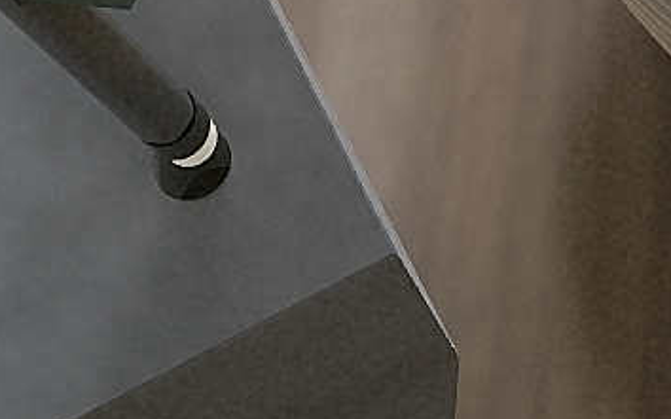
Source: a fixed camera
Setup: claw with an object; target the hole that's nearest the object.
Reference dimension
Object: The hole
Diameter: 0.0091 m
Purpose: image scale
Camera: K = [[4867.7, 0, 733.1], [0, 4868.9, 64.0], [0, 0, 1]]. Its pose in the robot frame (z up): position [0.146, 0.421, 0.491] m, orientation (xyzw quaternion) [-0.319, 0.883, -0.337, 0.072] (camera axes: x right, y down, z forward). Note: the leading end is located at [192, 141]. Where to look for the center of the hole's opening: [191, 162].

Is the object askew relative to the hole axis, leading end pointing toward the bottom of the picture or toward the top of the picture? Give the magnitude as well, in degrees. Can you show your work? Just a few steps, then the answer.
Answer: Leading end at [192, 141]
30 mm back along its center line: [103, 57]
If it were straight, that would be at [121, 34]
The difference has a component of 21.2 px toward the bottom of the picture
At about 8.85 px/mm, that's 21.2 / 8.85 = 2.4 mm
Its rear end leans asin(2.4 / 30) = 5° that way, so its leading end points toward the top of the picture
=> up, 5°

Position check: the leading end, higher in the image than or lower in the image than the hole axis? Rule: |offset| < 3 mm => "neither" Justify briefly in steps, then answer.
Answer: Leading end at [192, 141], hole at [191, 162]
Gap along the axis ≈ 2.2 mm
Pushed straight in, it lands at [197, 149]
Its miss has a component of 12.8 px toward the top of the picture
Scale that way ≈ 8.44 px/mm
Offset = 12.8 / 8.44 = 1.5 mm
=> neither

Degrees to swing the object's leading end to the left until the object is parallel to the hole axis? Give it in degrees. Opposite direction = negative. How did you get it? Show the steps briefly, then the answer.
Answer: Leading end at [192, 141]
30 mm back along its center line: [103, 57]
If it were straight, that would be at [121, 34]
The difference has a component of 17.3 px to the left
At about 9.35 px/mm, that's 17.3 / 9.35 = 1.9 mm
Its rear end leans asin(1.9 / 30) = 4° that way, so its leading end points to the right
=> 4

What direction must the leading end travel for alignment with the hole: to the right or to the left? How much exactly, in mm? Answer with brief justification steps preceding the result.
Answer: Leading end at [192, 141], hole at [191, 162]
Gap along the axis ≈ 2.2 mm
Pushed straight in, it lands at [197, 149]
Its miss has a component of 5.2 px to the right
Scale that way ≈ 8.86 px/mm
Offset = 5.2 / 8.86 = 0.6 mm
=> left, 0.6 mm

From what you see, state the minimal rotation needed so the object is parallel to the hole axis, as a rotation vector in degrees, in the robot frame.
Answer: [6, 0, 0]

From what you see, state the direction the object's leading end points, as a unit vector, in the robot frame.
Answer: [0.00, -0.46, -0.89]

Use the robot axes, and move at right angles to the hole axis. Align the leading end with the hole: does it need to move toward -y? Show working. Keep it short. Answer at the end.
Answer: Move to the right ≈ -0.6 mm, along [-0.79, -0.56, 0.23]
Move toward the bottom of the picture ≈ 1.5 mm, along [-0.61, 0.74, -0.29]
y: -0.6 × -0.56 + 1.5 × 0.74 = 1.4 mm
=> no

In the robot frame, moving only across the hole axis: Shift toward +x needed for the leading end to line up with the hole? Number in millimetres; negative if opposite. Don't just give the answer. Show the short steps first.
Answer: Move to the right ≈ -0.6 mm, along [-0.79, -0.56, 0.23]
Move toward the bottom of the picture ≈ 1.5 mm, along [-0.61, 0.74, -0.29]
x: -0.6 × -0.79 + 1.5 × -0.61 = -0.4 mm
=> -0.4

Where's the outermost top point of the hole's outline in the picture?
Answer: [193, 123]

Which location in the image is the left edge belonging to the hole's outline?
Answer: [151, 164]
